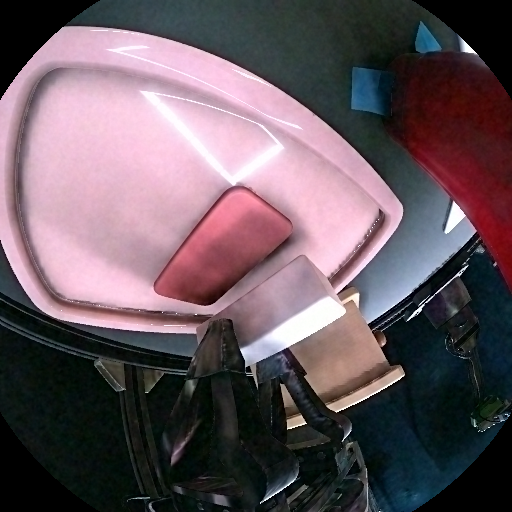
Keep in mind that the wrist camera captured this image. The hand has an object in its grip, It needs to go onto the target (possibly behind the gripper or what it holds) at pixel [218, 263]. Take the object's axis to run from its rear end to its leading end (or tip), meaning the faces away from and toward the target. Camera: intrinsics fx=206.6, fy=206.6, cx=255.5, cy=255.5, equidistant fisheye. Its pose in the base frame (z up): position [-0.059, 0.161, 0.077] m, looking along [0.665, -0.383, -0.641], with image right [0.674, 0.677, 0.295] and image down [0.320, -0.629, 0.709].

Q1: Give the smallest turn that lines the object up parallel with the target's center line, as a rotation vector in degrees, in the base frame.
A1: [0, 1, 0]
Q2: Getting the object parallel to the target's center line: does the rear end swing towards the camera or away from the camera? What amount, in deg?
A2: 1 deg away
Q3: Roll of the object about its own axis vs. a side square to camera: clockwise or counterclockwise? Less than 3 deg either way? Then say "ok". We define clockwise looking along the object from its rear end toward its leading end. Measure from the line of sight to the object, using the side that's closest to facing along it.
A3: Counterclockwise
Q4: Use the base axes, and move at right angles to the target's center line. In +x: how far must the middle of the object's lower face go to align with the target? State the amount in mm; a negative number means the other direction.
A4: -24
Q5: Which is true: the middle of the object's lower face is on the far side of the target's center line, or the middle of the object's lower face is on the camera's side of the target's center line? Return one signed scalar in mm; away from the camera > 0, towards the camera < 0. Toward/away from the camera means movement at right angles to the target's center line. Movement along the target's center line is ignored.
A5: 20
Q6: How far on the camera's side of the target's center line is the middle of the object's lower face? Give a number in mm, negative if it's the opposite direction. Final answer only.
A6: -20
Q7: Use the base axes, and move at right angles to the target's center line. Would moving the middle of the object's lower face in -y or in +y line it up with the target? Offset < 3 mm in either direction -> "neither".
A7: neither
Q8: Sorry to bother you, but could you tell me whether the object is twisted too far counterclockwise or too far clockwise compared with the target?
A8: Clockwise
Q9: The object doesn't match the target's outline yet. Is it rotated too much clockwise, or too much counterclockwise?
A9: It's rotated too much clockwise.
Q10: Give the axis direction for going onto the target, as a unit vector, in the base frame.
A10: [0.00, 0.00, -1.00]
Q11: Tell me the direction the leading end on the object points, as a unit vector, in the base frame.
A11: [0.02, 0.00, -1.00]
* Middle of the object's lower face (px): (258, 302)
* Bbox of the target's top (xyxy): [149, 181, 299, 308]
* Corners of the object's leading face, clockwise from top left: (194, 325), (300, 250), (324, 274), (230, 334)
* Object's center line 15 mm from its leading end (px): (267, 327)
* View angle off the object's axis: 61 deg
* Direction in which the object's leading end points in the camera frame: [-0.28, -0.70, 0.66]
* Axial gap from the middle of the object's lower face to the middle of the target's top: 17 mm
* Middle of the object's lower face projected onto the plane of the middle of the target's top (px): (249, 277)
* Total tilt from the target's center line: 1 deg
